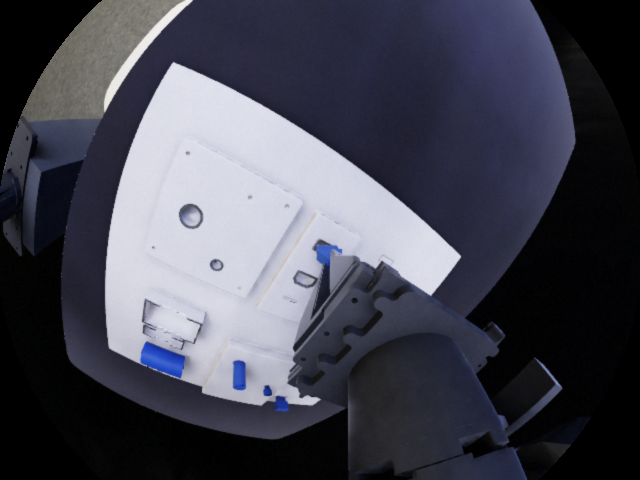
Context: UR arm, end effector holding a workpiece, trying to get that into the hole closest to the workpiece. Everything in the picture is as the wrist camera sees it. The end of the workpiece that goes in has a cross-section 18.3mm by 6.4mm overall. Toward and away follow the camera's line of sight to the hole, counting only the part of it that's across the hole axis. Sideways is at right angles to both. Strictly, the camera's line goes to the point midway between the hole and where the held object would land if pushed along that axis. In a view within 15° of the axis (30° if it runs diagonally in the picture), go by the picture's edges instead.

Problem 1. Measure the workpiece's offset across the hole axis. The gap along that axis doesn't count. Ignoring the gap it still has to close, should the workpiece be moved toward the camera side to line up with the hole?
No
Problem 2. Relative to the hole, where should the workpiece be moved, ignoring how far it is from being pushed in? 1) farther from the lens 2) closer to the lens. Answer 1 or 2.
1
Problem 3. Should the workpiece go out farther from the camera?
Yes
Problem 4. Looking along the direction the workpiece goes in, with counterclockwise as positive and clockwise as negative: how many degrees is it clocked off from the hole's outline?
29°
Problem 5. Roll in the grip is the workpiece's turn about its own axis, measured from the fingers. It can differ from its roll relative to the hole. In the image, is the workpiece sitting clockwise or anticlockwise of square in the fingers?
anticlockwise
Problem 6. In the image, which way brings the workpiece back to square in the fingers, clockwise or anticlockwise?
clockwise
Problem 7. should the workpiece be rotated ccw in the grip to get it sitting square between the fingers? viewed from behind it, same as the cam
no
